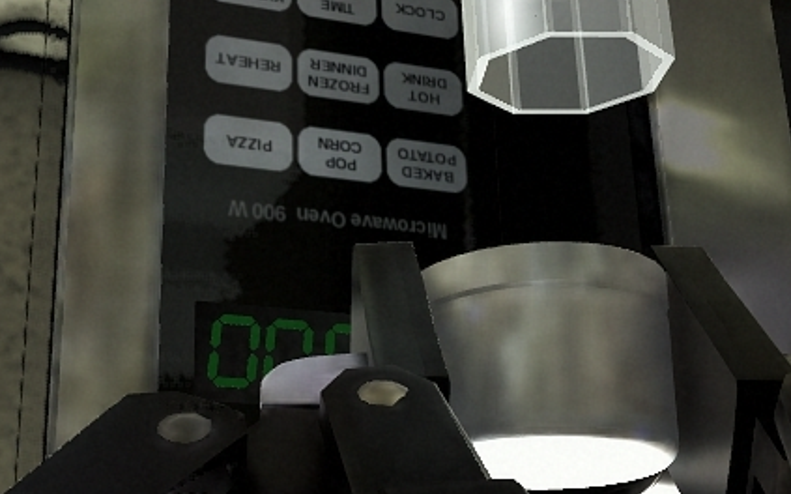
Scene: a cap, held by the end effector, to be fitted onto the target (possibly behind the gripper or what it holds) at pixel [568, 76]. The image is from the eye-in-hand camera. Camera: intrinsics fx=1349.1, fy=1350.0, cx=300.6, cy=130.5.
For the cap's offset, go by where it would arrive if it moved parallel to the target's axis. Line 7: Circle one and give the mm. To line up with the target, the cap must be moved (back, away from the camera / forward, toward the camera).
Forward, toward the camera, 2 mm
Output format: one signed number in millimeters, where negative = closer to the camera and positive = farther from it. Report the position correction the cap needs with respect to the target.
-2
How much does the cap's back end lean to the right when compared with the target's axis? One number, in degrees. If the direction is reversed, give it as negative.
0
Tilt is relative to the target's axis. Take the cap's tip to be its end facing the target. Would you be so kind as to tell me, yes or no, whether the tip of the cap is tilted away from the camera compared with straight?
Yes
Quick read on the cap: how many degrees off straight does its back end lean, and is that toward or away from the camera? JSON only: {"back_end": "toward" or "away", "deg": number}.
{"back_end": "toward", "deg": 4}
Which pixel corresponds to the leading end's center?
[533, 287]
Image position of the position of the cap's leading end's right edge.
[667, 279]
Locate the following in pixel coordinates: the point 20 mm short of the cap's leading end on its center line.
[546, 451]
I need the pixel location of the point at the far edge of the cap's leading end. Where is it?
[539, 327]
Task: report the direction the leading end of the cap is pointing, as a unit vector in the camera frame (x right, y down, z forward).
[0.00, -0.90, 0.44]
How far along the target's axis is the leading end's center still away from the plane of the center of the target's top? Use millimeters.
27 mm
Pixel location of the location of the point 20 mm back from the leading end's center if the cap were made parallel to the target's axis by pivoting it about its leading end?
[546, 454]
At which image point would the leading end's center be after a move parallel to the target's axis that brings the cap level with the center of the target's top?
[518, 86]
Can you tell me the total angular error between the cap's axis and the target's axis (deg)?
4 degrees
